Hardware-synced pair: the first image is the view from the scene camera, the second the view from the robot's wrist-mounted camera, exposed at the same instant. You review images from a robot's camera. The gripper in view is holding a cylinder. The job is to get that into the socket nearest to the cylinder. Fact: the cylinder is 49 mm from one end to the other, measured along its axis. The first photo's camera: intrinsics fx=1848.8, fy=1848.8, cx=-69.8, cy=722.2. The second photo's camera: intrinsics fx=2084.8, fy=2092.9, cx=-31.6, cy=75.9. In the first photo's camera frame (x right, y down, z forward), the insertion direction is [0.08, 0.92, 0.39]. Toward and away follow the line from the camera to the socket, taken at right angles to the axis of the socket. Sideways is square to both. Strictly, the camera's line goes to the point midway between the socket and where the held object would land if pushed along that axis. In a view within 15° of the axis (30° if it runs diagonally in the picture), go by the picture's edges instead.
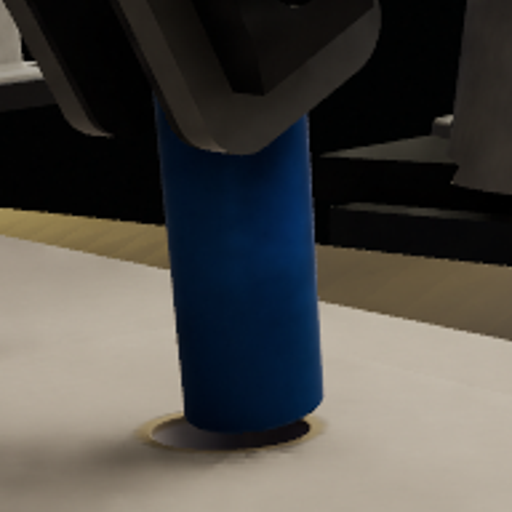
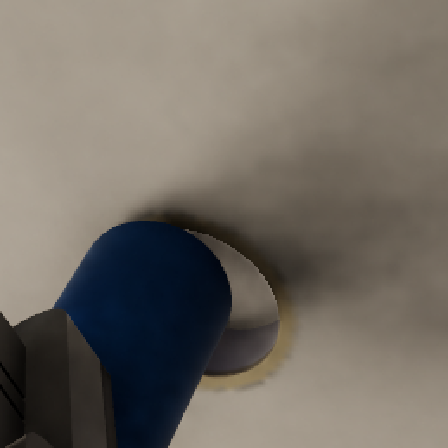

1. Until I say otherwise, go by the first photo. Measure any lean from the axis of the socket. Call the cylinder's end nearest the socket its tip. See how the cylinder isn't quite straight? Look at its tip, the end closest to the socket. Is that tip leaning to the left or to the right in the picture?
Right
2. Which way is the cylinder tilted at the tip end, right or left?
Right
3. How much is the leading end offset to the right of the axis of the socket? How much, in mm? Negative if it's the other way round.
+2.8
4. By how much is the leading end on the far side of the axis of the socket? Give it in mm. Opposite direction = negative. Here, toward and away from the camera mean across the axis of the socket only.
-3.4
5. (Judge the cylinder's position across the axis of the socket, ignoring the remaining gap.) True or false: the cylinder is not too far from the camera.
True
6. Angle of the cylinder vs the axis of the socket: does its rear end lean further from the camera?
no
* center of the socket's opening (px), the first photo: (229, 428)
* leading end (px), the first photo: (254, 411)
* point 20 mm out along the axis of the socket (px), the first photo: (227, 250)
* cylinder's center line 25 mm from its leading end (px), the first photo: (235, 185)
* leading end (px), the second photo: (157, 287)
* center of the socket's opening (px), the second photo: (192, 304)
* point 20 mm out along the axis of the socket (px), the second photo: (122, 429)
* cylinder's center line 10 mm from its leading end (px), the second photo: (128, 340)
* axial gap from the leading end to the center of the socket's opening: 2.8 mm
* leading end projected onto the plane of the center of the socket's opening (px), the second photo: (166, 272)
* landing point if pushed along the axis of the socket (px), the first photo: (254, 435)
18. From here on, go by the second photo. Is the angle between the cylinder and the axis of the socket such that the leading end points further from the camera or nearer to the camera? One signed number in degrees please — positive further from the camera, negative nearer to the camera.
+7
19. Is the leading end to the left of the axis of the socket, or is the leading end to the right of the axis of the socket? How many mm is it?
left, 3.9 mm
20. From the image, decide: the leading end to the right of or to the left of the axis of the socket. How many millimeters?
left, 3.9 mm
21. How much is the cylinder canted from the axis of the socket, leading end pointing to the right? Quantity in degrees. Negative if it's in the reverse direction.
-1
